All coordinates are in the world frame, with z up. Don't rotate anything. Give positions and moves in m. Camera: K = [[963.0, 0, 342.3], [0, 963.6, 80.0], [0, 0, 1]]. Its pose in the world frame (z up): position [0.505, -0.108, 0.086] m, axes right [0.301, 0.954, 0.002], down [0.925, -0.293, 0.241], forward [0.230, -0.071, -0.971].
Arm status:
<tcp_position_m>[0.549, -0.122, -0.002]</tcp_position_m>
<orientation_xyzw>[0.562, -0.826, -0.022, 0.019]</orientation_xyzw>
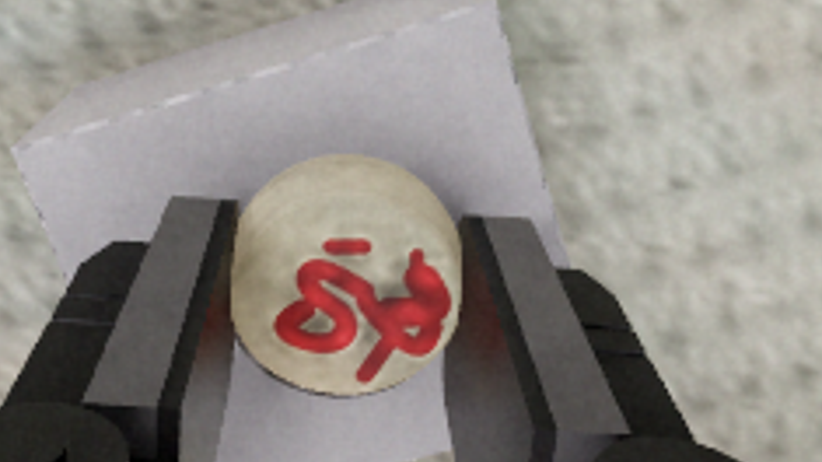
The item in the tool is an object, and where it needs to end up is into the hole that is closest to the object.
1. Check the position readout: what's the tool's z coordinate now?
-0.002 m
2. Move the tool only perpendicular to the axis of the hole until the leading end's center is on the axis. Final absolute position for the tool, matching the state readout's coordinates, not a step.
[0.555, -0.124, -0.002]
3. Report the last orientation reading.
[0.562, -0.826, -0.022, 0.019]
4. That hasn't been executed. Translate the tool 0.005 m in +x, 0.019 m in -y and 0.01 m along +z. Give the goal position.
[0.554, -0.141, 0.008]
